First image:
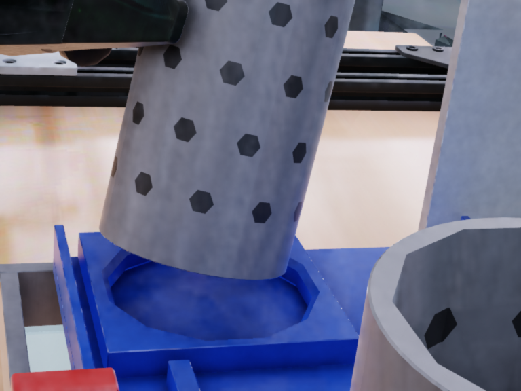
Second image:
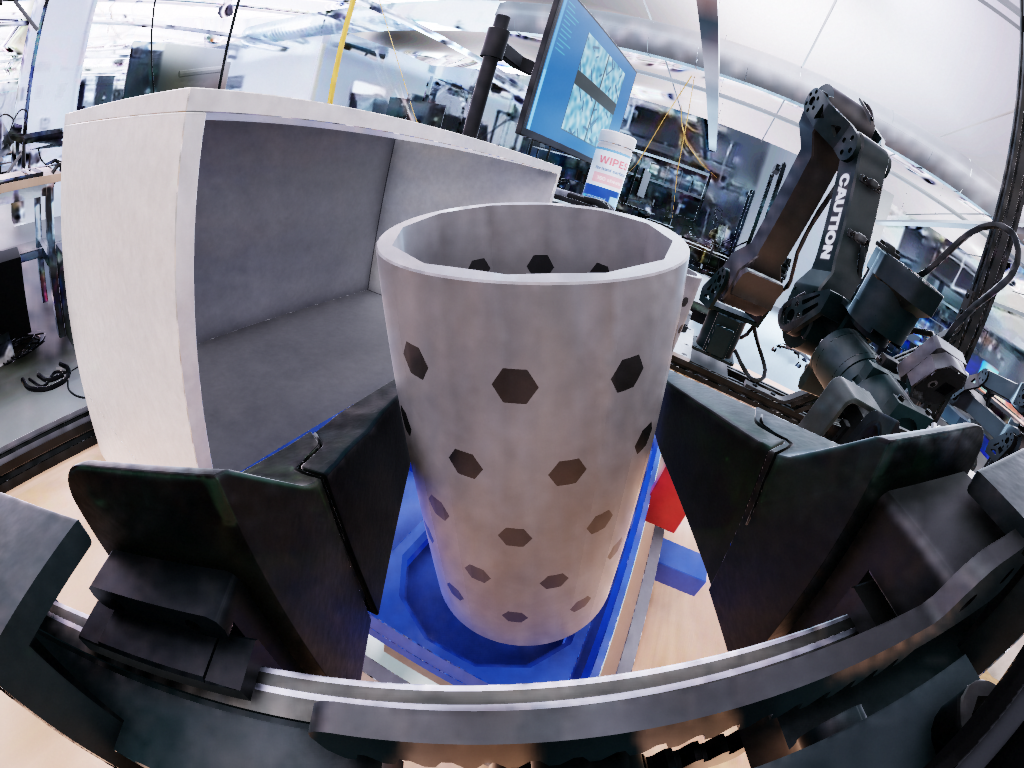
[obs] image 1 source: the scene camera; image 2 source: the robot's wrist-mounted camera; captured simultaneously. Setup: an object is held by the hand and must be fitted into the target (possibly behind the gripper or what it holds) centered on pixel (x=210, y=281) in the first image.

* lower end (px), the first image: (193, 247)
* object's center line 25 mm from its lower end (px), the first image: (212, 168)
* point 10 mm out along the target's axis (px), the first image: (213, 253)
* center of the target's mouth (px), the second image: (494, 584)
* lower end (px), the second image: (525, 567)
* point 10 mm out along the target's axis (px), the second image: (501, 568)
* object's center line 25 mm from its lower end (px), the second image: (526, 521)
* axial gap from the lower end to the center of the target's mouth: 13 mm
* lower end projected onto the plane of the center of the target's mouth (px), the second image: (514, 589)
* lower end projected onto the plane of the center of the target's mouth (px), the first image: (189, 286)
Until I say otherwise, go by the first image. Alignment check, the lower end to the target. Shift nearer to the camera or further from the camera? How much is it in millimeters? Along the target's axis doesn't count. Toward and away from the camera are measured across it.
further, 4 mm
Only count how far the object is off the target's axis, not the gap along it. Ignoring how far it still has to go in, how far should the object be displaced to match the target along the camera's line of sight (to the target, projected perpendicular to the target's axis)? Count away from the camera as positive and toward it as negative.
+4 mm
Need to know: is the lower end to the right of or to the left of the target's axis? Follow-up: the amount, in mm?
left, 6 mm
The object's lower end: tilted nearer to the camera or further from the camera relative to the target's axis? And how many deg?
nearer, 13.7 degrees
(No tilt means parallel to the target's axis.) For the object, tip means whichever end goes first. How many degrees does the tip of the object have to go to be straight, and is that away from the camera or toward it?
13.7°, away from the camera
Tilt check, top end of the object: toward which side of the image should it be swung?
Left
